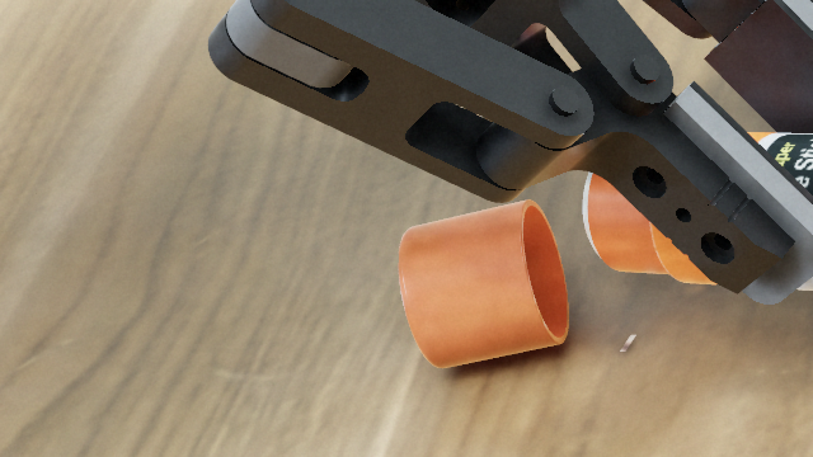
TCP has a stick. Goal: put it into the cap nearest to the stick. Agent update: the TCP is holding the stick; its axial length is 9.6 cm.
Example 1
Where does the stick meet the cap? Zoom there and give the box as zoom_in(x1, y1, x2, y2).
zoom_in(360, 0, 740, 380)
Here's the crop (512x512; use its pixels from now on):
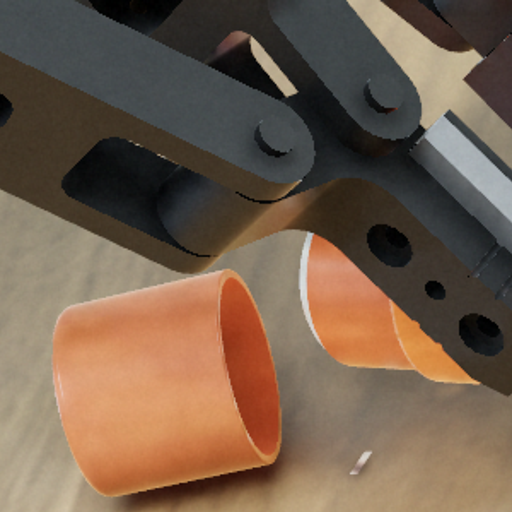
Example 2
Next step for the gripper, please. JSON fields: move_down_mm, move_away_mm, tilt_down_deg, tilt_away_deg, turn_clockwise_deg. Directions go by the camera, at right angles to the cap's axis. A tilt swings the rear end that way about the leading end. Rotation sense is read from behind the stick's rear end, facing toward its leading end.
{"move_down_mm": 9.4, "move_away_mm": -1.6, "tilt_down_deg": -13, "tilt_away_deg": 23, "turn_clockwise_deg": 0}
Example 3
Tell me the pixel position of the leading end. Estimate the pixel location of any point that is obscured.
(343, 274)
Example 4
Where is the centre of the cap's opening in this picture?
(250, 366)
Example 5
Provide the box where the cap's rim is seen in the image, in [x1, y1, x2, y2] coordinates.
[220, 277, 279, 455]
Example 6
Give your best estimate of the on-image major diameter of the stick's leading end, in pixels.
167
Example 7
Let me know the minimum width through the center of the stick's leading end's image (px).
95
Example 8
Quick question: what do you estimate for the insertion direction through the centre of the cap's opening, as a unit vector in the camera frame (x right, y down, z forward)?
[-0.93, 0.21, 0.29]
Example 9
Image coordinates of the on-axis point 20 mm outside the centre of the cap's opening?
(389, 335)
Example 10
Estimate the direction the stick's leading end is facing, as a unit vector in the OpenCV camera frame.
[-0.78, -0.04, 0.62]
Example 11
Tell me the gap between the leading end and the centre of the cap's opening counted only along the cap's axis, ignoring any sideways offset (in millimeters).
15
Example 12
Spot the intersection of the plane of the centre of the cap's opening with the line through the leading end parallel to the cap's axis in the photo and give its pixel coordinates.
(238, 298)
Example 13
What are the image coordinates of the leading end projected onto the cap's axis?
(356, 342)
